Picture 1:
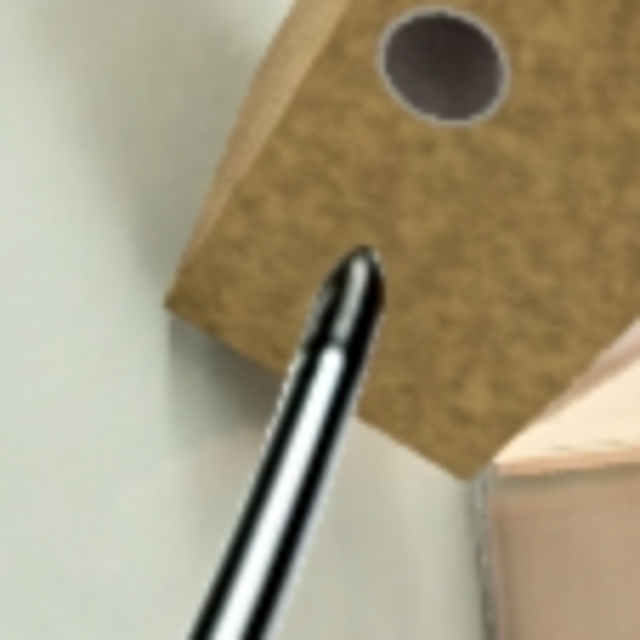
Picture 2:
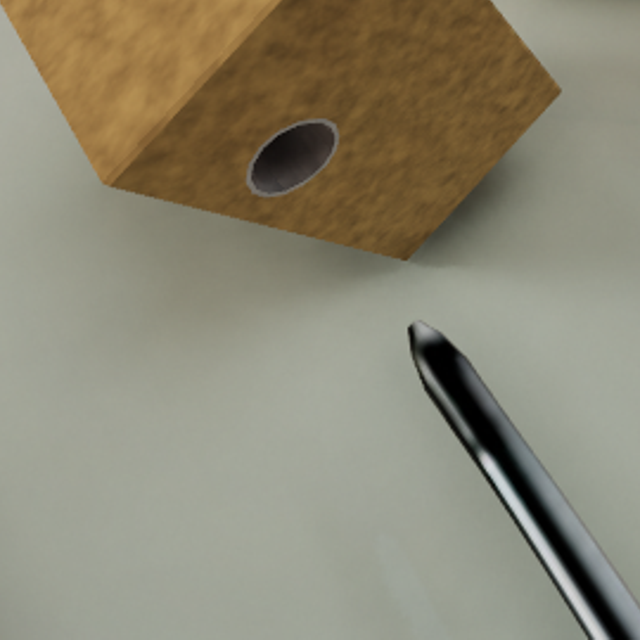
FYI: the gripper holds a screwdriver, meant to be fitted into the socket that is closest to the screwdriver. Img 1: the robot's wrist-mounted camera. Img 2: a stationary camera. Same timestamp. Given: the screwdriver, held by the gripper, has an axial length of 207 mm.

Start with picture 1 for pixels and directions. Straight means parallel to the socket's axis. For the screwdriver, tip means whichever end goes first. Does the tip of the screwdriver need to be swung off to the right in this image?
No.
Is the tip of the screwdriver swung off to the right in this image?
Yes.
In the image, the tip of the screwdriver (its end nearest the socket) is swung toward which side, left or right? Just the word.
right
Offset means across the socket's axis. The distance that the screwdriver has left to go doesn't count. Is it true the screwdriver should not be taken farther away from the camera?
Yes
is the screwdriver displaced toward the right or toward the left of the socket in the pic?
toward the left
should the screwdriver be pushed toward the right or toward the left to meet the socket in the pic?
toward the right
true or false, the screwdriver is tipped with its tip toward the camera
false
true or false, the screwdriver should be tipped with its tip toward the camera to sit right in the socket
true
